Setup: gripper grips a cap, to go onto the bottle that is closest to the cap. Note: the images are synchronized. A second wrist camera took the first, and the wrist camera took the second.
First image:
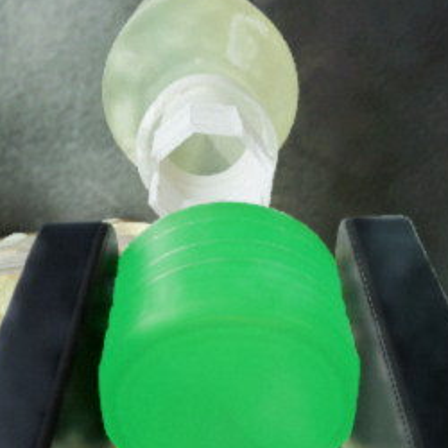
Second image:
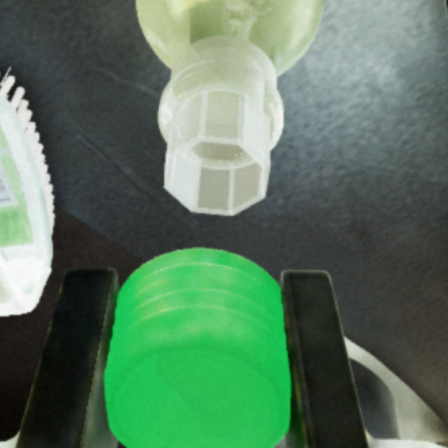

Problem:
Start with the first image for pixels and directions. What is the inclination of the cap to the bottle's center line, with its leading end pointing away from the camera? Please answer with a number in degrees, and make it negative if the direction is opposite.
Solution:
-9

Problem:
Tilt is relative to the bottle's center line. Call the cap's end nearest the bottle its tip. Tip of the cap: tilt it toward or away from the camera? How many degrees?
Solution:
Away, 9°

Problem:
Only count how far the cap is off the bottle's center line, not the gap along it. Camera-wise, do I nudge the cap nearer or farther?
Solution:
nearer

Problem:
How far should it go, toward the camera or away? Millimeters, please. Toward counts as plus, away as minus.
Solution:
+2 mm
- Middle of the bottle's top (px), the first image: [210, 185]
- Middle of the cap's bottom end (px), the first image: [225, 290]
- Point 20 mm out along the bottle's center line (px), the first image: [216, 237]
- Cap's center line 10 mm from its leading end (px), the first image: [227, 352]
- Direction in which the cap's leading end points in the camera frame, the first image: [-0.01, -0.57, 0.82]
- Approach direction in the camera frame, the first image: [-0.04, -0.42, 0.91]
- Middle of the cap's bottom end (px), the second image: [202, 310]
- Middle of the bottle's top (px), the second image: [216, 177]
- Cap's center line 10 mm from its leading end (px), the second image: [199, 362]
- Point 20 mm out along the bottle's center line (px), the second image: [210, 260]
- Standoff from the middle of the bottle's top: 31 mm
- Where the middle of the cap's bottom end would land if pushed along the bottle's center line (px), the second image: [213, 170]
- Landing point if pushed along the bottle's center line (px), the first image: [213, 195]

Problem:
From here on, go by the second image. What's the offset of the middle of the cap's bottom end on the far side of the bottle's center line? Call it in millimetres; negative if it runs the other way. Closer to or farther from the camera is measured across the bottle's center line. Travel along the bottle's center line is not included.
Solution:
-2

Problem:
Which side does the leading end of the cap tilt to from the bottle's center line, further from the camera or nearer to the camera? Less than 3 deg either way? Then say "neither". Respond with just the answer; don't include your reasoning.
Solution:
Further

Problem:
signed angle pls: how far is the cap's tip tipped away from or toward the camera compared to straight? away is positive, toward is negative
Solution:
+10°
